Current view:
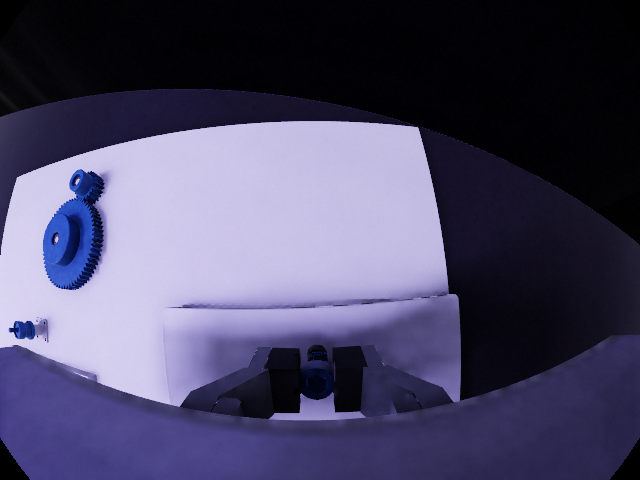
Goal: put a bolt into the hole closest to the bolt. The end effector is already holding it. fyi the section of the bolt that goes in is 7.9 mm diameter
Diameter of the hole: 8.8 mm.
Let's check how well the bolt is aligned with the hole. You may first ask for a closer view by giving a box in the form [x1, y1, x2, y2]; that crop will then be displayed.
[270, 300, 370, 400]
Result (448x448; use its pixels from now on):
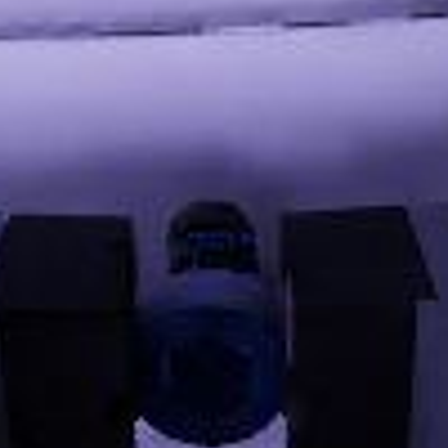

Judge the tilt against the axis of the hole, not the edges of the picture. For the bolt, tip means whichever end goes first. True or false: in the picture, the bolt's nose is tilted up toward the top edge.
True

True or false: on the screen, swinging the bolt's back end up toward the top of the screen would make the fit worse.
False

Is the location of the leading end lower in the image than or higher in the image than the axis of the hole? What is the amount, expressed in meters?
higher, 0.0004 m

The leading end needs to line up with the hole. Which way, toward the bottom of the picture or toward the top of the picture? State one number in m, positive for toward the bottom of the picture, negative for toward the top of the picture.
0.0004

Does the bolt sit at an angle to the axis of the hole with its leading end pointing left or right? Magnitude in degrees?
right, 5 deg

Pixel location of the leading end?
(215, 250)

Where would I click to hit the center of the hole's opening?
(211, 242)

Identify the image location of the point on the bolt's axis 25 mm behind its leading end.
(209, 362)

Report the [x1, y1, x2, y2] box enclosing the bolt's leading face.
[173, 212, 257, 287]

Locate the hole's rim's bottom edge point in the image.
(211, 284)

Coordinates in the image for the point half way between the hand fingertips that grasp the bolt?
(208, 280)

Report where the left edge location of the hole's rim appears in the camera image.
(166, 243)

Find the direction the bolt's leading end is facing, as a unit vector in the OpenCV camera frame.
[0.01, 0.09, 1.00]

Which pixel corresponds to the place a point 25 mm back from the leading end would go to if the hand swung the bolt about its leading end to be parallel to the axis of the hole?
(236, 317)

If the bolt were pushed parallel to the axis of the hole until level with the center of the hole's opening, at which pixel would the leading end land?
(211, 238)
